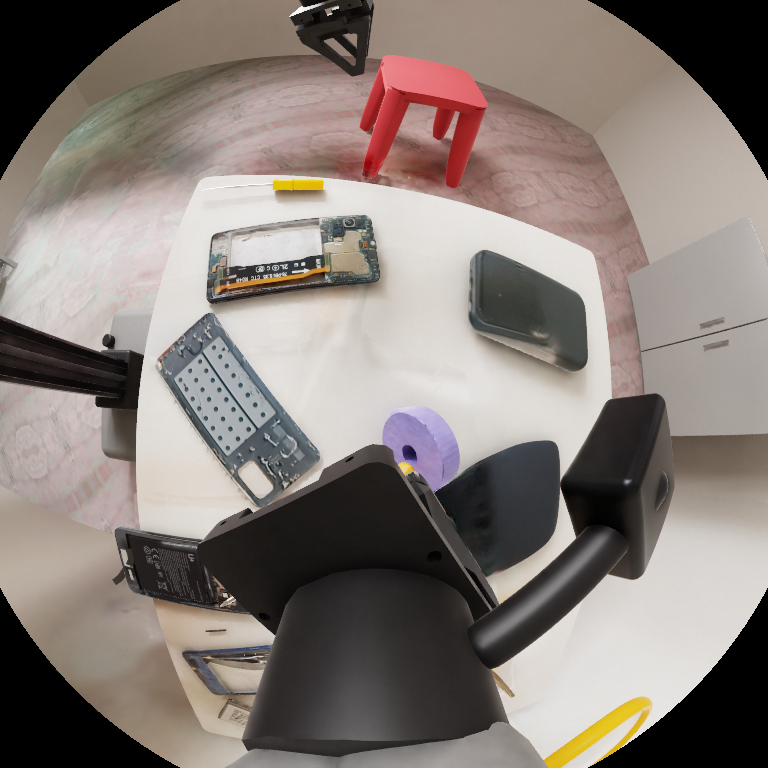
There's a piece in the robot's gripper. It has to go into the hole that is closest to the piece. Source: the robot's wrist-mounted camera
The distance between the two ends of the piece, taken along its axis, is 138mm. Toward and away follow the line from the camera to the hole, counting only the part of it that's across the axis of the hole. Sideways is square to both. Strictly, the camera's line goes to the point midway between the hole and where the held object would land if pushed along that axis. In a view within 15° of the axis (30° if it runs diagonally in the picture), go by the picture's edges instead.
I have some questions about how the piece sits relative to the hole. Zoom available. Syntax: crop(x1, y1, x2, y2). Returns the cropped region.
crop(360, 430, 460, 530)
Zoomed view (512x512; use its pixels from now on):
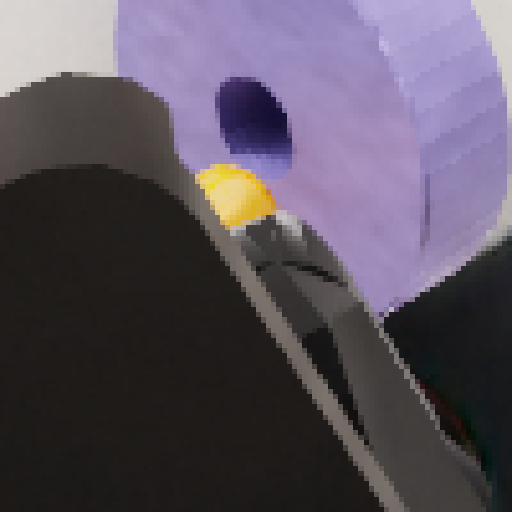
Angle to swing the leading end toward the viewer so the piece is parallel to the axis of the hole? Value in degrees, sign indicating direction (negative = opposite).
-10
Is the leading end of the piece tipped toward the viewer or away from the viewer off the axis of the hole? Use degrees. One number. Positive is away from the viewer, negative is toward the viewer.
-10
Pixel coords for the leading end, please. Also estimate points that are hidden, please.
[255, 196]
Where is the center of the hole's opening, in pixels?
[254, 128]
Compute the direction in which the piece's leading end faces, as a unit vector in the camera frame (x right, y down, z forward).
[0.73, -0.47, 0.50]
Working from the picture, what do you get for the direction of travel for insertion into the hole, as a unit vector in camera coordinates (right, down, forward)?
[0.78, -0.21, 0.59]
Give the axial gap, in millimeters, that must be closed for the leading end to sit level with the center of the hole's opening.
3 mm
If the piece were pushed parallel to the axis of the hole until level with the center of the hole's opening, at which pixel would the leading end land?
[274, 186]
